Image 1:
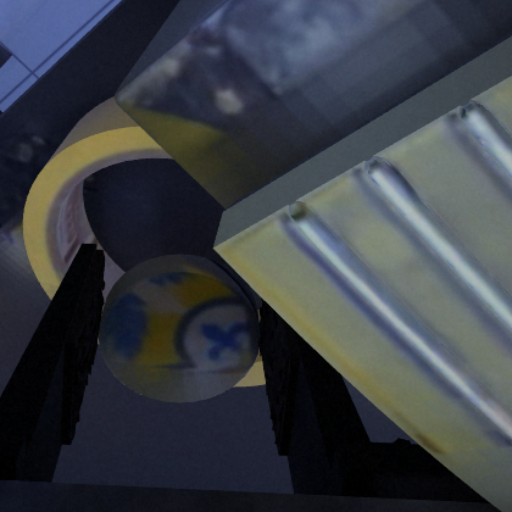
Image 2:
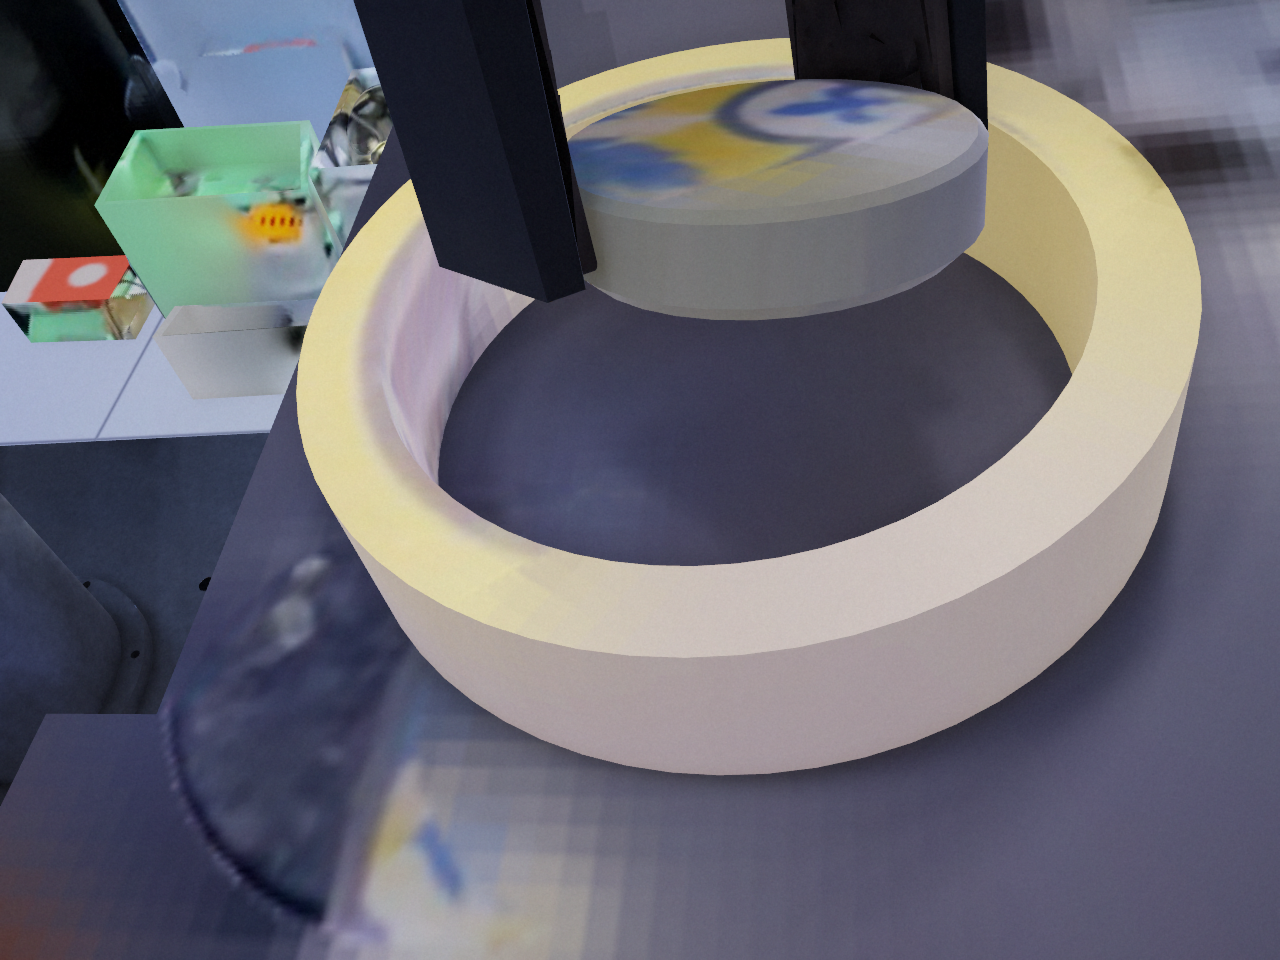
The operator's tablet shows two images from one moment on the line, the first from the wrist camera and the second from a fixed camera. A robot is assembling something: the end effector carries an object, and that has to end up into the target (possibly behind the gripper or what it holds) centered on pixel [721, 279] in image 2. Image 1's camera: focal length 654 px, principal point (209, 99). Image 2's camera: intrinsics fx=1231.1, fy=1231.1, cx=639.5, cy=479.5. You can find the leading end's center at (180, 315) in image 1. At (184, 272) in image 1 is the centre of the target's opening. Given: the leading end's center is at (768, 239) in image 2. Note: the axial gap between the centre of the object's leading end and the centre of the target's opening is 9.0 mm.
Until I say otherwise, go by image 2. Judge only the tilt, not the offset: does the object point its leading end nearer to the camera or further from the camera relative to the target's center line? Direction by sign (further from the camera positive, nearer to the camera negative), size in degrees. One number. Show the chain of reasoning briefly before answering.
Leading end at (768, 239)
10 mm back along its center line: (764, 145)
If it were straight, that would be at (758, 159)
The difference has a component of 17.1 px further from the camera
At about 5.84 px/mm, that's 17.1 / 5.84 = 2.9 mm
Its back end leans asin(2.9 / 10) = 17° that way, so its leading end points nearer to the camera
Final answer: -17

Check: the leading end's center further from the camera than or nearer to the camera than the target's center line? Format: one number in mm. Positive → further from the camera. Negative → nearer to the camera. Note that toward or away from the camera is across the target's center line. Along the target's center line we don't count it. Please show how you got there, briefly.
Image 2: leading end at (768, 239), target at (721, 279)
Image 1: leading end at (180, 315), target at (184, 272)
Let g be the gap along the axis, d the offset away from image 2's camera, and s the offset to the right in image 2
s ≈ 5.8 mm
In image 2 it looks 3.2 mm out along the axis: 0.77 g + 0.64 d - 0.02 s = 3.2
In image 1 it looks 11.6 mm out along the axis: 0.74 g - 0.62 d + 0.25 s = 11.6
Solving: g = 9.0 mm, d = -5.6 mm
Final answer: -5.6

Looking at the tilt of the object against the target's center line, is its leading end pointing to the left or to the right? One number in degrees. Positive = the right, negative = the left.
-5

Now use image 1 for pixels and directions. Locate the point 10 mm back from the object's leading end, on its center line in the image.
(179, 340)

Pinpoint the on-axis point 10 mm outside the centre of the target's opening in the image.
(174, 298)

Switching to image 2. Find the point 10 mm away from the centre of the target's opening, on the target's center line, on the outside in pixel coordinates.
(709, 208)

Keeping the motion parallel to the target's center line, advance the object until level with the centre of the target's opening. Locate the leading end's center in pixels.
(777, 302)

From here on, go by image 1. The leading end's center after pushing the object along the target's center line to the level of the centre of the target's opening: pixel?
(188, 292)

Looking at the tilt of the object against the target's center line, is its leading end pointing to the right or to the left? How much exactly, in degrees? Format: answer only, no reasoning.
11° left

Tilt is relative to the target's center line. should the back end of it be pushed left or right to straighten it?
left
